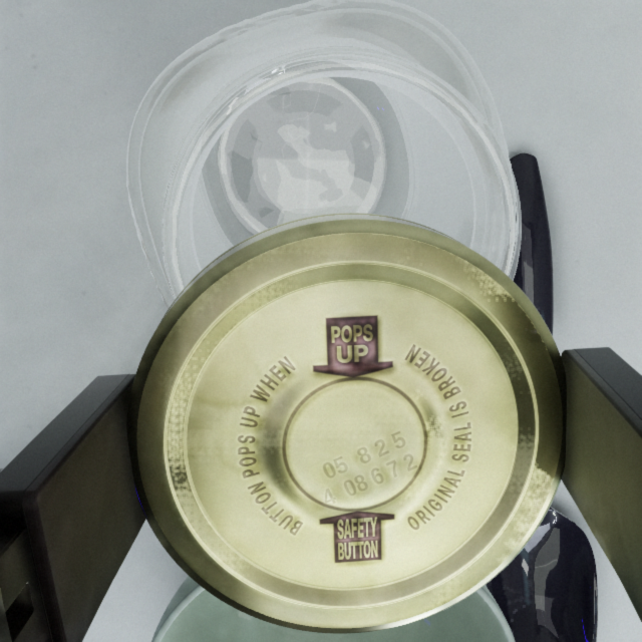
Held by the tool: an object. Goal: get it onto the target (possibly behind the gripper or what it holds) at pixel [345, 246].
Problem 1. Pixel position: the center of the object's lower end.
(347, 420)
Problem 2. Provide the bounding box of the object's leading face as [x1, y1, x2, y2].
[137, 212, 548, 599]
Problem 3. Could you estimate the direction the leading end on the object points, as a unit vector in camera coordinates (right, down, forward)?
[-0.06, -0.25, 0.97]
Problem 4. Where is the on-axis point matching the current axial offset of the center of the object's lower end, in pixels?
(350, 256)
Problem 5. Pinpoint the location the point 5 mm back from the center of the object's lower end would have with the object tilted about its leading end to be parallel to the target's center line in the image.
(350, 434)
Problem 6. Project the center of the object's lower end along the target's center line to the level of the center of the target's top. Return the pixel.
(342, 400)
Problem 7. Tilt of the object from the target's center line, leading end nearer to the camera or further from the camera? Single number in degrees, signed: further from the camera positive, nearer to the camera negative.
+2.8
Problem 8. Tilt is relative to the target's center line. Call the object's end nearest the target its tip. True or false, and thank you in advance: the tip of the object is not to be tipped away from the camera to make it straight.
True
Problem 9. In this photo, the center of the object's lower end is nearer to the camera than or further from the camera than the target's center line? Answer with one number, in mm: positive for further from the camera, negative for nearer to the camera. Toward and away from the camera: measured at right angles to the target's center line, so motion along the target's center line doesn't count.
+26
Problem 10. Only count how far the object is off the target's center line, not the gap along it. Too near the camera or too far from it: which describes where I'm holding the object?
Too far from it.
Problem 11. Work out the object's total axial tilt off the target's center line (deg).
2.9
